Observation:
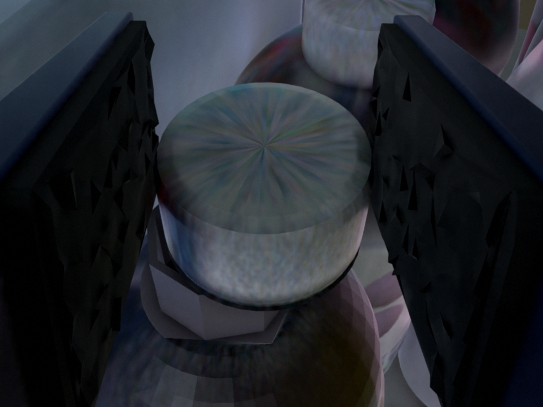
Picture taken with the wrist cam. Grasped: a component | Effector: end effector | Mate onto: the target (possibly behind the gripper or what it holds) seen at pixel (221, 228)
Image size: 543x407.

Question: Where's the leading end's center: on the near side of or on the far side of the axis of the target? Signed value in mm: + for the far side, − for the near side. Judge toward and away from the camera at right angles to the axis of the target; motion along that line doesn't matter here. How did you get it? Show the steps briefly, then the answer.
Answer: Leading end at [263, 226], target at [221, 228]
Gap along the axis ≈ 2.8 mm
Pushed straight on, it lands at [263, 236]
Its miss has a component of 9.8 px to the near side
Scale that way ≈ 4.7 px/mm
Offset = 9.8 / 4.7 = 2.1 mm
=> -2.1
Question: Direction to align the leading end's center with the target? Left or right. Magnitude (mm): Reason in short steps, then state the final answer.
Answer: Leading end at [263, 226], target at [221, 228]
Gap along the axis ≈ 2.8 mm
Pushed straight on, it lands at [263, 236]
Its miss has a component of 42.2 px right
Scale that way ≈ 5.94 px/mm
Offset = 42.2 / 5.94 = 7.1 mm
=> 7.1 mm left
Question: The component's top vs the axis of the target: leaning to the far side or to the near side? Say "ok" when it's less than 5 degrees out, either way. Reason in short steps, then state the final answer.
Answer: Leading end at [263, 226]
10 mm back along its center line: [263, 185]
If it were straight, that would be at [263, 185]
The difference has a component of 0.2 px to the far side
At about 4.91 px/mm, that's 0.2 / 4.91 = 0.0 mm
Its top leans asin(0.0 / 10) = 0° that way
=> ok
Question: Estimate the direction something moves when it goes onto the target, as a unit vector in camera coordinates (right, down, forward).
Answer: [-0.01, 0.65, 0.76]
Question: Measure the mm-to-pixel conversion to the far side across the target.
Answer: 4.7
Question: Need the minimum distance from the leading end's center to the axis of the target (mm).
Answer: 7.4
